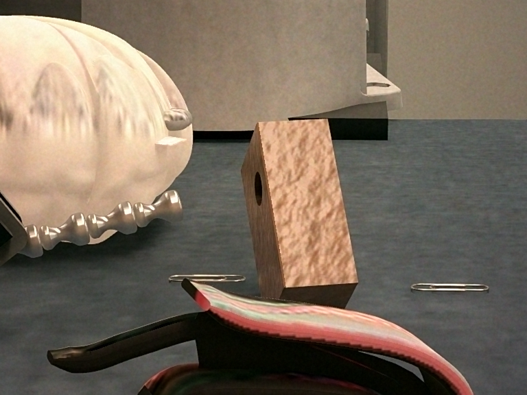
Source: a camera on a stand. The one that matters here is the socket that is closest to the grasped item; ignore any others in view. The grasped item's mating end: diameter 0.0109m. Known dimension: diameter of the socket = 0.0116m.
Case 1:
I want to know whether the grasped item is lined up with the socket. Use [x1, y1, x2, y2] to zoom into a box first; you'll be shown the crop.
[30, 70, 290, 330]
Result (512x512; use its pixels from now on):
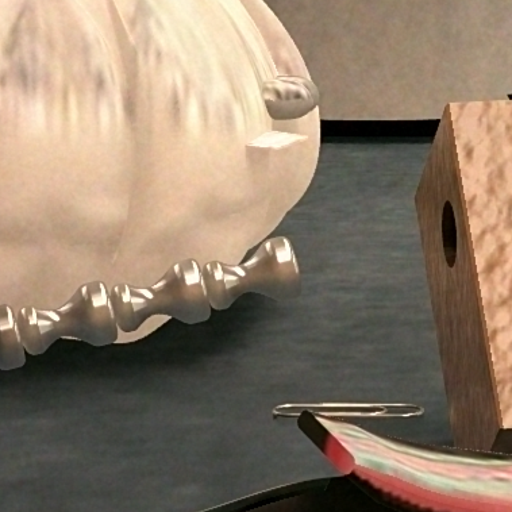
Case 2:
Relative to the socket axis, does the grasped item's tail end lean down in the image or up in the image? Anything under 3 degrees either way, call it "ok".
Down
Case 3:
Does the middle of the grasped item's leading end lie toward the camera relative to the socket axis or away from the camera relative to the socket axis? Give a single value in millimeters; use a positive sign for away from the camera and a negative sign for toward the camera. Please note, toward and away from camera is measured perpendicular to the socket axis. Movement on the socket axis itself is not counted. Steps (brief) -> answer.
Leading end at (294, 265), socket at (449, 234)
Gap along the axis ≈ 26.6 mm
Pushed straight in, it lands at (446, 257)
Its miss has a component of 4.0 px away from the camera
Scale that way ≈ 1.25 px/mm
Offset = 4.0 / 1.25 = 3.2 mm
So: +3.2
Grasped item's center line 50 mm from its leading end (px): (8, 337)
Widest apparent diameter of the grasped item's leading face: 64 px
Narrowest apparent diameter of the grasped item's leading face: 9 px
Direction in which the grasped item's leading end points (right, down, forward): [0.95, -0.24, 0.18]
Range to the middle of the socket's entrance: 60.8 cm
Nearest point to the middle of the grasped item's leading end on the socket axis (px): (296, 242)
